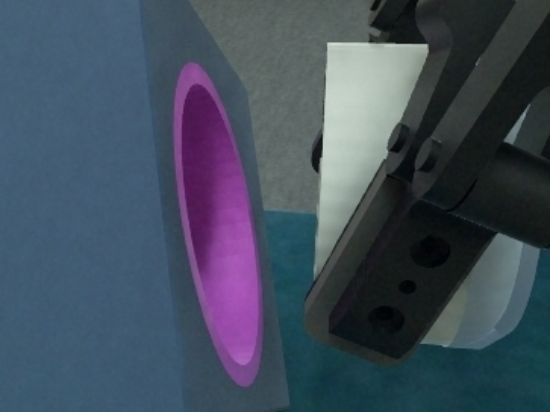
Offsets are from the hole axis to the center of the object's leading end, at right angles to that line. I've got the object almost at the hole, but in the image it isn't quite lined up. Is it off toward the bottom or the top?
top
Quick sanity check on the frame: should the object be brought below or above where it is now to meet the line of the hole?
Below
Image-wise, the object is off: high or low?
High
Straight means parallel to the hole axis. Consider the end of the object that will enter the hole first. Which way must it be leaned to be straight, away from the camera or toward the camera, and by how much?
Away from the camera, 5.9°
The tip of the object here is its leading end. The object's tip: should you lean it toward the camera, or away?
away
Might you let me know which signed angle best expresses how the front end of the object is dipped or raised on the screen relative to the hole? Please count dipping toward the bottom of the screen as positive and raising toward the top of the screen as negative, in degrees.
-12.7°
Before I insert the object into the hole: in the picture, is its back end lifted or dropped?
Dropped
